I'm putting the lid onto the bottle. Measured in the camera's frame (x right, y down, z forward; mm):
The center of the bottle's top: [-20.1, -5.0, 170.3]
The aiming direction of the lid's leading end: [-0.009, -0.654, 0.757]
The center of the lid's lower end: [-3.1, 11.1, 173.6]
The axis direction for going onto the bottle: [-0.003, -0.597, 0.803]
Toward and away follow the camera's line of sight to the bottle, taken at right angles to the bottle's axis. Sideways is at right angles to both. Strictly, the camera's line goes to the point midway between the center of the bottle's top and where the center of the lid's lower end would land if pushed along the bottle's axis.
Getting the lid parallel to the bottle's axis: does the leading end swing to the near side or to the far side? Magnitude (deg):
far side, 4°
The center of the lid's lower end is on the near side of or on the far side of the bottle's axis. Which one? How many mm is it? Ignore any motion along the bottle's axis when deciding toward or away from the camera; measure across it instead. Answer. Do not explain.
far side, 13 mm
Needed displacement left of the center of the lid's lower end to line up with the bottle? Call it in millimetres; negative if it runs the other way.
19
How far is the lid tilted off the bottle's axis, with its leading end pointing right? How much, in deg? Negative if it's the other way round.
-1
